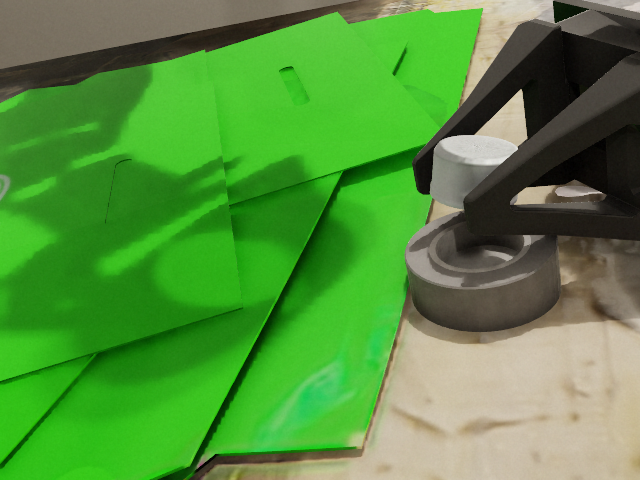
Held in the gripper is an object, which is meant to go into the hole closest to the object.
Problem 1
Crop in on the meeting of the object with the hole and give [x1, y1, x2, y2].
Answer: [400, 120, 590, 310]
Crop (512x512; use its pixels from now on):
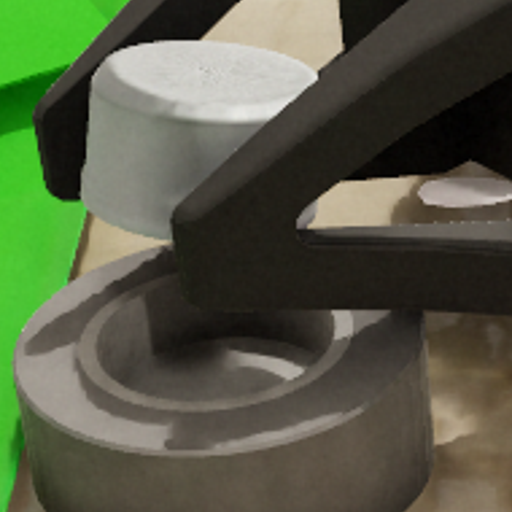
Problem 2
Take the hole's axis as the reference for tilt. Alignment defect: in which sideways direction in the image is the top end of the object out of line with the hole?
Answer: Right
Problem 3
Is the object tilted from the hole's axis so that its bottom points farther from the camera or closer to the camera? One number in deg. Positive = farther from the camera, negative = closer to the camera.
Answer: -7
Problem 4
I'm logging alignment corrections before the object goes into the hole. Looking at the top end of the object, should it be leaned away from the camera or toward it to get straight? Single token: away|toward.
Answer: toward
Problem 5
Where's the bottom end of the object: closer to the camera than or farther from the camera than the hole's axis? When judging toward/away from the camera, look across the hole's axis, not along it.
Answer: farther
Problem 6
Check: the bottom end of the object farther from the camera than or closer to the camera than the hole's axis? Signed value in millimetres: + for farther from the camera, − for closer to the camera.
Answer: 4.8
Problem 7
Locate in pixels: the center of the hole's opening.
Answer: x=213, y=334
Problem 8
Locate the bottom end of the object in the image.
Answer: x=197, y=200
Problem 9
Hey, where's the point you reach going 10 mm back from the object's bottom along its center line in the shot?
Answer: x=204, y=130
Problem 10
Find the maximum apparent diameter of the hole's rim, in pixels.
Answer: 241
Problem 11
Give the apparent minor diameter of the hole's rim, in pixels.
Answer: 124
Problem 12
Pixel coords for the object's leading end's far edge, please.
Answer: x=189, y=160
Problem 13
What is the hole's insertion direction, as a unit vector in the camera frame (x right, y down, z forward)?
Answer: [0.20, 0.85, 0.49]
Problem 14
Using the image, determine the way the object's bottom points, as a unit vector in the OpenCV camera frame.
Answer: [-0.01, 0.91, 0.42]
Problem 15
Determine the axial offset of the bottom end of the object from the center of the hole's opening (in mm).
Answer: 18.5
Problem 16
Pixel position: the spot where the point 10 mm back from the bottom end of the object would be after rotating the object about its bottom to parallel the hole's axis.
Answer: x=189, y=135
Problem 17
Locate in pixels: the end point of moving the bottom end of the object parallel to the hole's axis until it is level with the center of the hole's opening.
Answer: x=212, y=316
